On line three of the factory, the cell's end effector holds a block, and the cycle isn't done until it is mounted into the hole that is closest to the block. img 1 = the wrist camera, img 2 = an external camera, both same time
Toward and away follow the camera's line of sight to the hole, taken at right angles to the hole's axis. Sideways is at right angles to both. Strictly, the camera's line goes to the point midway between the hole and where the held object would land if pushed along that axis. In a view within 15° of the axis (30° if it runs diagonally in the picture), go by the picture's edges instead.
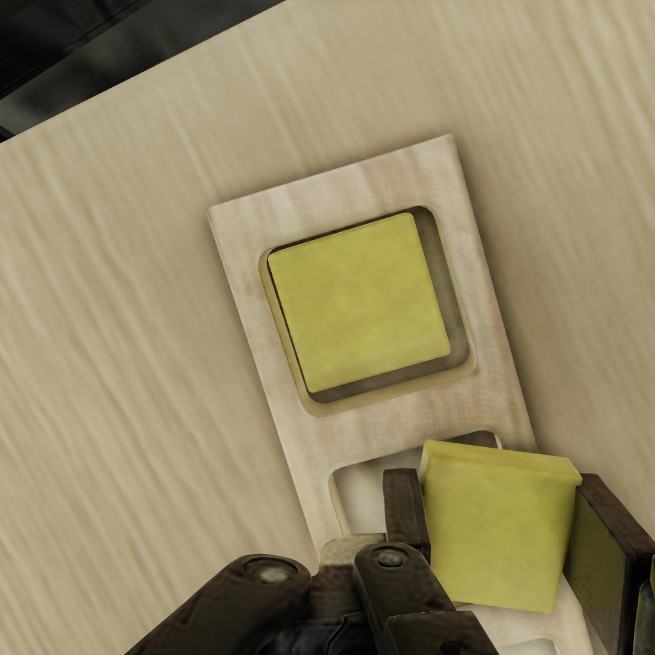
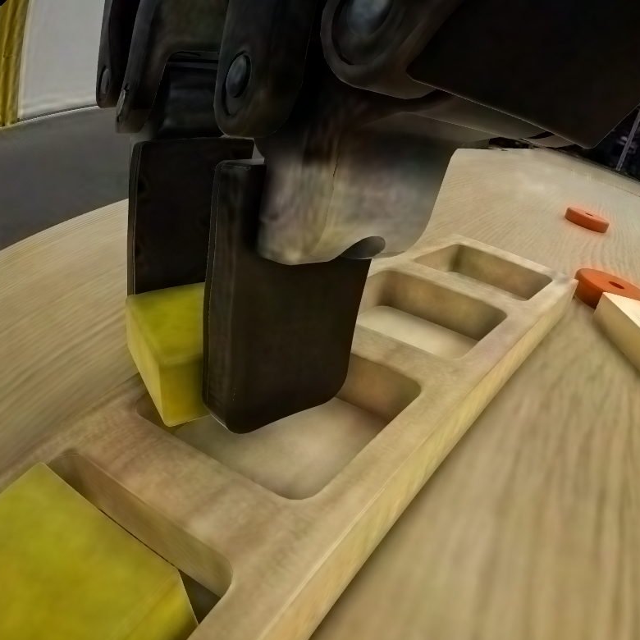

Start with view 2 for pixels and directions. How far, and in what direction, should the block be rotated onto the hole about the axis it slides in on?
24 degrees counterclockwise
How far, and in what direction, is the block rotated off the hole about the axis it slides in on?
24 degrees clockwise
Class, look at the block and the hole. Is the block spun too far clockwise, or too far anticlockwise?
clockwise
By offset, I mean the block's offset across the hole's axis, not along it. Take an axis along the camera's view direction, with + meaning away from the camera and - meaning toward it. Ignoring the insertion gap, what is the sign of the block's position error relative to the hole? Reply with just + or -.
+
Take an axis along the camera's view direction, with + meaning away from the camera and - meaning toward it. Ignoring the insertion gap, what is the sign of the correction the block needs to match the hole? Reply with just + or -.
-
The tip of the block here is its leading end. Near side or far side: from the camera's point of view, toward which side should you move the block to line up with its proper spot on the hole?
Near side
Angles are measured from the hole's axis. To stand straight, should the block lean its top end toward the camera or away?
toward
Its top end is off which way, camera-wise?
Away from the camera.
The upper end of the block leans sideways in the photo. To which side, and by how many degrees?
Right, 2°
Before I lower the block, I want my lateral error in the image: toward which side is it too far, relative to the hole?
The left.
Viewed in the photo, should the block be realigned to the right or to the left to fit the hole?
Right
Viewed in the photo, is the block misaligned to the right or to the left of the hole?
Left
